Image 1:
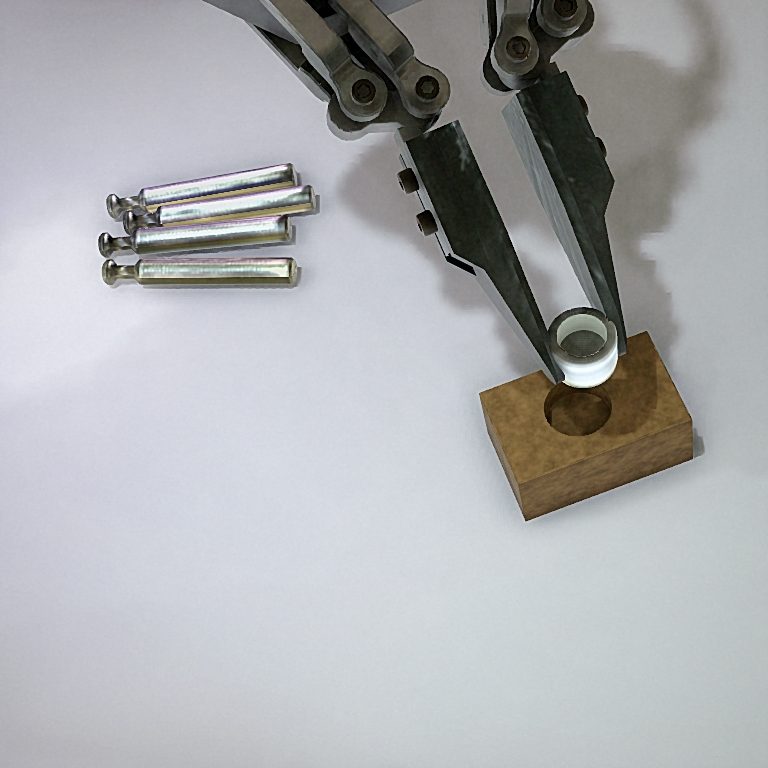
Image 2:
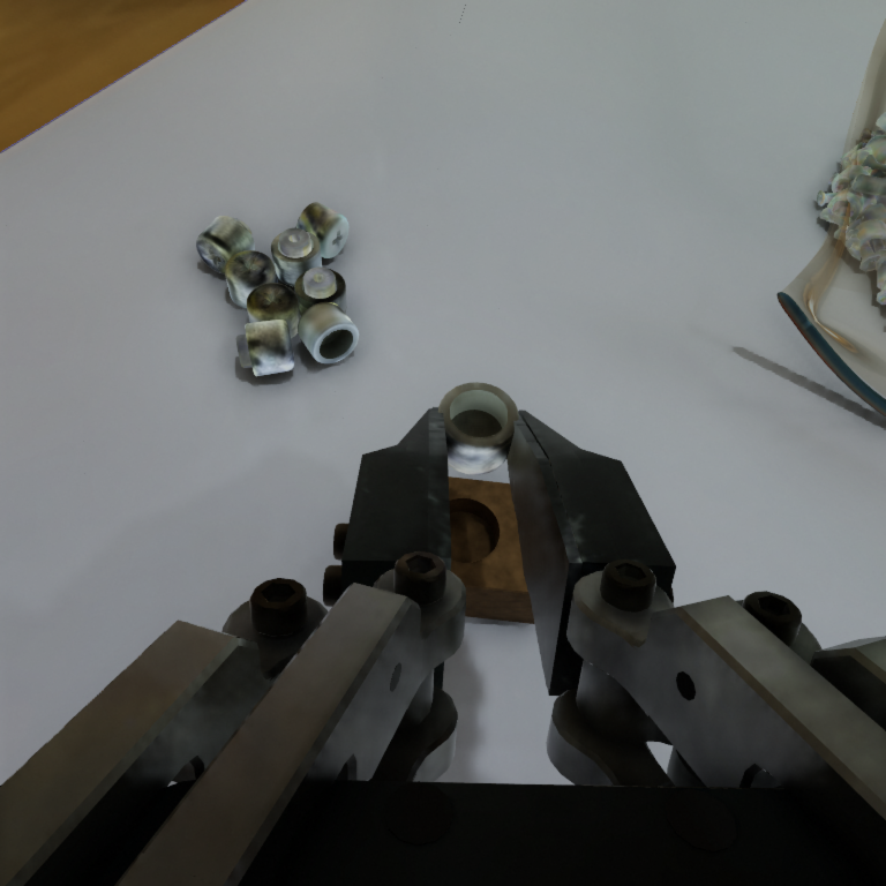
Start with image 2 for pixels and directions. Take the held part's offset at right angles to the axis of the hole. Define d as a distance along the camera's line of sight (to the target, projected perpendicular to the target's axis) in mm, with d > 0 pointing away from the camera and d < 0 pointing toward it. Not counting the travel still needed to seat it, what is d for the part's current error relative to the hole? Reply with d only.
5.1
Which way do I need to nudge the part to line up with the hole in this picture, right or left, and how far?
Right, 1.9 mm
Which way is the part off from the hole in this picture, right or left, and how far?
Left, 1.9 mm
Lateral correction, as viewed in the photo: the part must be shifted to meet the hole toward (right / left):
Right
